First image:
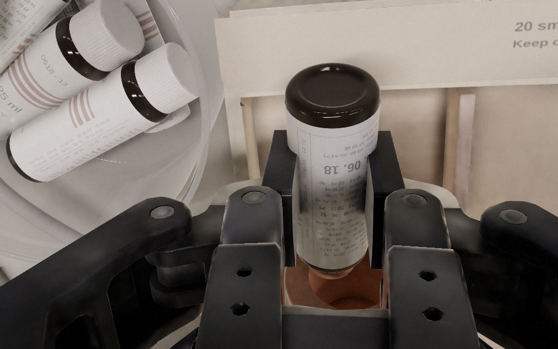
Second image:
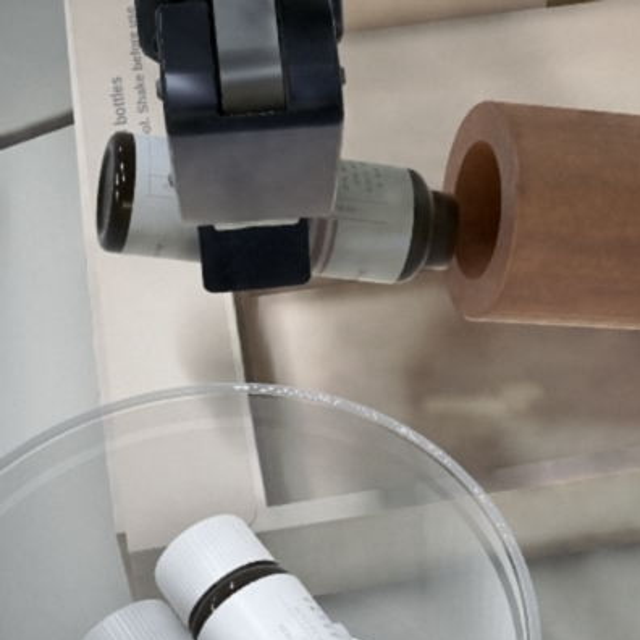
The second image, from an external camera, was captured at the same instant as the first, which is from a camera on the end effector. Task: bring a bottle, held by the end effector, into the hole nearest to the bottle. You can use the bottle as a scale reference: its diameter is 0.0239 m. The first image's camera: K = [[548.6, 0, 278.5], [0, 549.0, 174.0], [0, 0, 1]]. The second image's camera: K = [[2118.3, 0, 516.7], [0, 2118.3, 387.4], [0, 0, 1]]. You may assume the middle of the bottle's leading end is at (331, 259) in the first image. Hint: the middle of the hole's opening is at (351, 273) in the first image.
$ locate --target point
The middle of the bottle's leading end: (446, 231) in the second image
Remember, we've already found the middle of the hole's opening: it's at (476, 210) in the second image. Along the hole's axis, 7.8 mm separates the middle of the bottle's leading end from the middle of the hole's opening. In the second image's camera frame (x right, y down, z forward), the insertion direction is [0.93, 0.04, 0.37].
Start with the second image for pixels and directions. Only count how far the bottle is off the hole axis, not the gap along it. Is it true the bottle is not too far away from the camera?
Yes

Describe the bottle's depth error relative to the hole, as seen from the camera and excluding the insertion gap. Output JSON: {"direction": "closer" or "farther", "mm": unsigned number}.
{"direction": "closer", "mm": 4.5}

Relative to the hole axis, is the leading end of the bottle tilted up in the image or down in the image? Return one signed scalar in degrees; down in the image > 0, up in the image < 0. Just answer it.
3

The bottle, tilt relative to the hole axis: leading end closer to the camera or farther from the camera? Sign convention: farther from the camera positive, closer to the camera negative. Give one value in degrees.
-2
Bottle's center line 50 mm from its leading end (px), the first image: (332, 146)
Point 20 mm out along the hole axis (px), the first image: (349, 235)
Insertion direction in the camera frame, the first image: [0.12, 0.72, 0.68]
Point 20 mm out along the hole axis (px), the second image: (384, 203)
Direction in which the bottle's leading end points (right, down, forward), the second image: [0.94, 0.09, 0.34]
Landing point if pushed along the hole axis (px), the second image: (482, 233)
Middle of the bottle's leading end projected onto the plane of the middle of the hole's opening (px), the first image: (332, 273)
